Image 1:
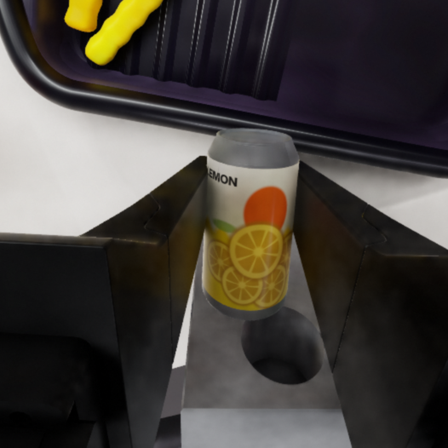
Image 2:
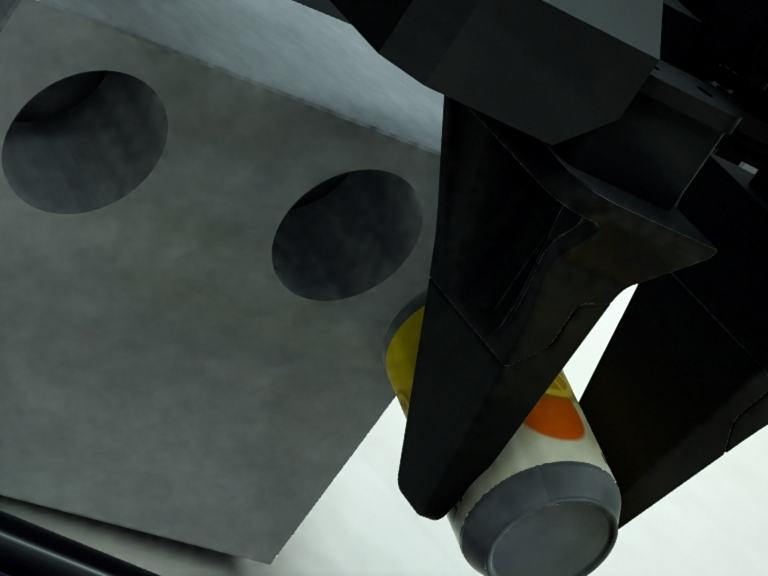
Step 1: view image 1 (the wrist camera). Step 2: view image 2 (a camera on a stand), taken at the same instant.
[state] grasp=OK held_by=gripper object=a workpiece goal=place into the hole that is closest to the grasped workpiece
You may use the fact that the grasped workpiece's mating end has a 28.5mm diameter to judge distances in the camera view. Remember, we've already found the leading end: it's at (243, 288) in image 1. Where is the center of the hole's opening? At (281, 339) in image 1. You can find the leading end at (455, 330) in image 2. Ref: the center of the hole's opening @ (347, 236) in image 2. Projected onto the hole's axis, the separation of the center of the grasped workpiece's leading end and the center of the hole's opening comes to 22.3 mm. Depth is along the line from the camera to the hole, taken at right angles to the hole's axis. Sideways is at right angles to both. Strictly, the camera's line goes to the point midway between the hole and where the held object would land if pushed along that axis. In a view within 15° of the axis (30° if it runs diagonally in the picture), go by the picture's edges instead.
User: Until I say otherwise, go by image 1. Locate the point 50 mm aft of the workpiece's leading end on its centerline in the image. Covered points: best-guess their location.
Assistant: (253, 143)

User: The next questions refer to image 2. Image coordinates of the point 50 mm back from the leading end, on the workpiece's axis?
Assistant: (546, 537)

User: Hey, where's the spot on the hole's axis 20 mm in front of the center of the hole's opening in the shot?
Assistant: (389, 303)

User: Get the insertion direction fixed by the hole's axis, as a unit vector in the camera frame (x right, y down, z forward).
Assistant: [-0.37, -0.60, 0.71]

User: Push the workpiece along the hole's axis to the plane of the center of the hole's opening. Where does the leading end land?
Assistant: (408, 255)

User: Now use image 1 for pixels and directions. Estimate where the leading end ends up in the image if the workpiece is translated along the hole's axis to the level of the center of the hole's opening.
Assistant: (241, 340)

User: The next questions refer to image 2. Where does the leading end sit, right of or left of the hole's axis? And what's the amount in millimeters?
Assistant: right, 7.5 mm

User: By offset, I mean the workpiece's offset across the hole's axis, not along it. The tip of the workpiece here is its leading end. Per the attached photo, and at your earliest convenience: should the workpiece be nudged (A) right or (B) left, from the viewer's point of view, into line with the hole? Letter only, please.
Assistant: B

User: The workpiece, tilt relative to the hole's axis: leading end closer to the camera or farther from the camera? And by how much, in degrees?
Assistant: closer, 2°

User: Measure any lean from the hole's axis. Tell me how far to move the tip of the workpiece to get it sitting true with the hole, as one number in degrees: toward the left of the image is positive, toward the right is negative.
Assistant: 6°

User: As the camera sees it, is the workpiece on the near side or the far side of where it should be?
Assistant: the far side
